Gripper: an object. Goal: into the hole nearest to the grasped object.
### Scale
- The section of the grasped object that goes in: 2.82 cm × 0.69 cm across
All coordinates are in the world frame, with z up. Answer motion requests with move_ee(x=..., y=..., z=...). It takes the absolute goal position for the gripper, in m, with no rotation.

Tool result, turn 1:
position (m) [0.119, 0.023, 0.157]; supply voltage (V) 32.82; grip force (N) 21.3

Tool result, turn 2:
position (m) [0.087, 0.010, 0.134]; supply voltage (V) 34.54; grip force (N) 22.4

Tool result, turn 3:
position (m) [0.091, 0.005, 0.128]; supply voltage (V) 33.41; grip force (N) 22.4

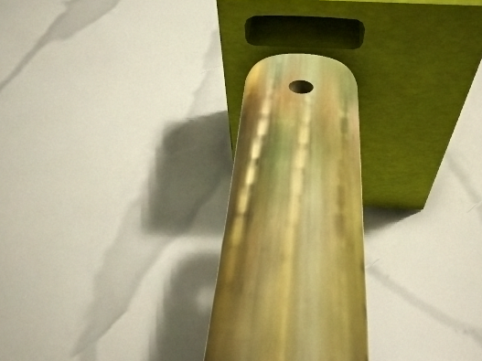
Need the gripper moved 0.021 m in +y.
move_ee(x=0.091, y=0.026, z=0.128)
